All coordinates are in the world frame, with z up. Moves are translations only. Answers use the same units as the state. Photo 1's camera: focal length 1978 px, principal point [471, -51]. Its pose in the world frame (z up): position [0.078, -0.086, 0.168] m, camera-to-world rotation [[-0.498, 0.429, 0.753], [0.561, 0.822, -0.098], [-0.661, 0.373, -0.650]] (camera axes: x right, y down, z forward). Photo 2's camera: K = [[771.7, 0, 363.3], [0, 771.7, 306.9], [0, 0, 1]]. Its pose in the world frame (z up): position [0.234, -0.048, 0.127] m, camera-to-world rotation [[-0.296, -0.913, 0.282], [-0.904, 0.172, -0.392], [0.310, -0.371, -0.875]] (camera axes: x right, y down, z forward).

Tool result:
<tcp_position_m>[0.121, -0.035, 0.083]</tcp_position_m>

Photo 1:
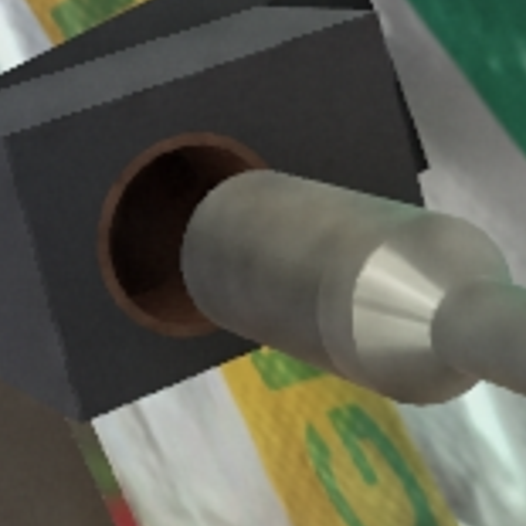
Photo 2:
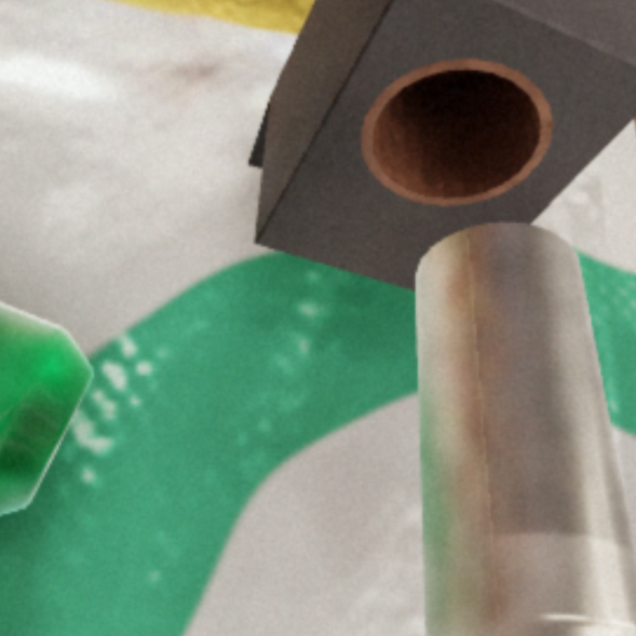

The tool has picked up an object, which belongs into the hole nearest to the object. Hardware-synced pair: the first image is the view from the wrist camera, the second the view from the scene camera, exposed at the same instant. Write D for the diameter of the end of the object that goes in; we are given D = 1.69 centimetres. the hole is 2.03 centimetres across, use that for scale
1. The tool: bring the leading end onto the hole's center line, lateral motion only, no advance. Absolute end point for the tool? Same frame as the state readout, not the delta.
[0.121, -0.033, 0.081]
